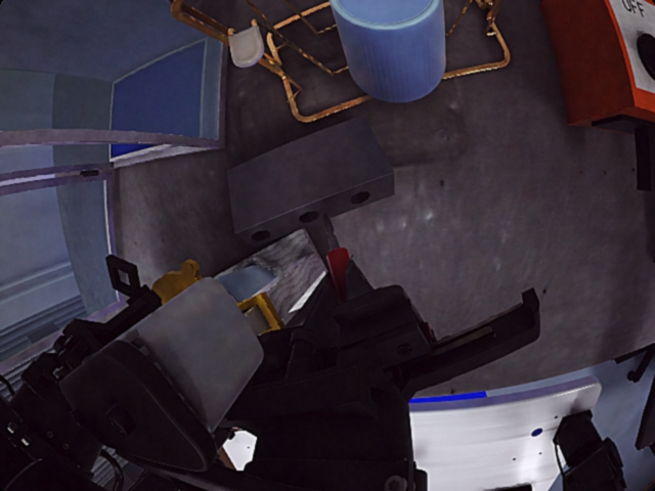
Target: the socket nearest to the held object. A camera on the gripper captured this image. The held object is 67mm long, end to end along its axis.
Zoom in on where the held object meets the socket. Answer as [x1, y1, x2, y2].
[280, 180, 390, 290]
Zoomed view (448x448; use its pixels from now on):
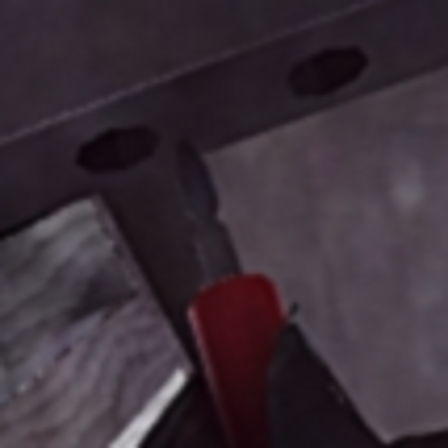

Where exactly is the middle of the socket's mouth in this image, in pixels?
(118,150)

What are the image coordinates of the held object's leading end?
(182,142)

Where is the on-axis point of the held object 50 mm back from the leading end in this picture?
(262,391)

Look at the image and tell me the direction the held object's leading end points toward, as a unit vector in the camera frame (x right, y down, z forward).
[-0.26, -0.85, 0.47]

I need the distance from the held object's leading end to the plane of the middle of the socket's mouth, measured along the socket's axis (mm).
3 mm

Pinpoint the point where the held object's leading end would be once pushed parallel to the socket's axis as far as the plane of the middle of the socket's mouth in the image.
(178,130)

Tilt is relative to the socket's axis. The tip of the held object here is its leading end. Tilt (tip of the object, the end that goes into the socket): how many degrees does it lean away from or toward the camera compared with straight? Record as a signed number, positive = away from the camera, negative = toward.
6°

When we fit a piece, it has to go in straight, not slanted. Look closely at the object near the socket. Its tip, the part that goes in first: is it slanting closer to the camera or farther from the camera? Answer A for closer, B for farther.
B

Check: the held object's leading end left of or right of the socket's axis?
right
